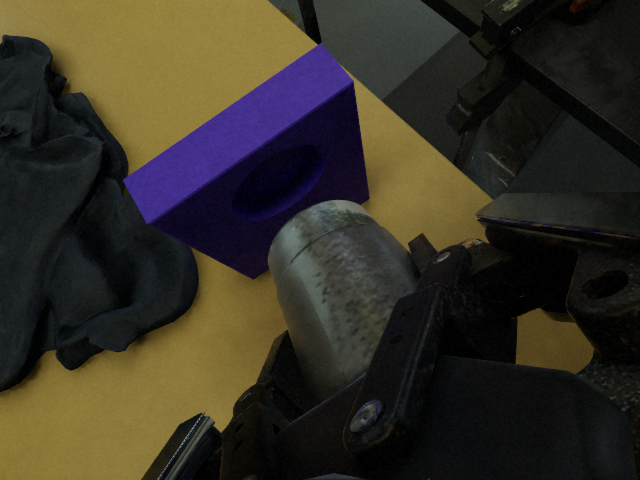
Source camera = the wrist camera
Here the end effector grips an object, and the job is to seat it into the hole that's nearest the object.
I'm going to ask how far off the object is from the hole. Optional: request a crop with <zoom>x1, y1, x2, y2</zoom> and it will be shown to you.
<zoom>160, 40, 450, 330</zoom>
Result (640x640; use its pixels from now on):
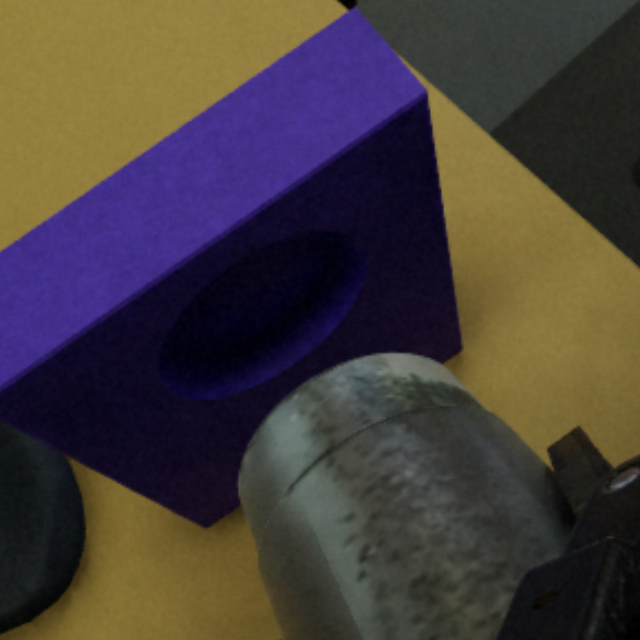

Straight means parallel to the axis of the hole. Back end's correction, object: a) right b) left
a

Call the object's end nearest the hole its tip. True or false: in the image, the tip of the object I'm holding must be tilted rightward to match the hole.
False

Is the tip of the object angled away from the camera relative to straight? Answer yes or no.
yes

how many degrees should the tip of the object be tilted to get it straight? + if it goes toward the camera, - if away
+18°

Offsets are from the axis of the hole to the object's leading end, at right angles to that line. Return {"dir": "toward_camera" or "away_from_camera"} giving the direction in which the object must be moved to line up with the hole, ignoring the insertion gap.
{"dir": "away_from_camera"}

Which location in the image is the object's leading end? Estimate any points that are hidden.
[350, 445]

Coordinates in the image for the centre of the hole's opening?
[267, 321]

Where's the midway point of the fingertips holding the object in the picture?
[448, 577]

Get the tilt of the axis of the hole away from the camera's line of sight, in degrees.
63

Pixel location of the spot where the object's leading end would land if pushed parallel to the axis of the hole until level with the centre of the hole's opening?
[257, 312]

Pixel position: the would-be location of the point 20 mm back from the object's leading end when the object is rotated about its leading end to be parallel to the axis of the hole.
[408, 527]
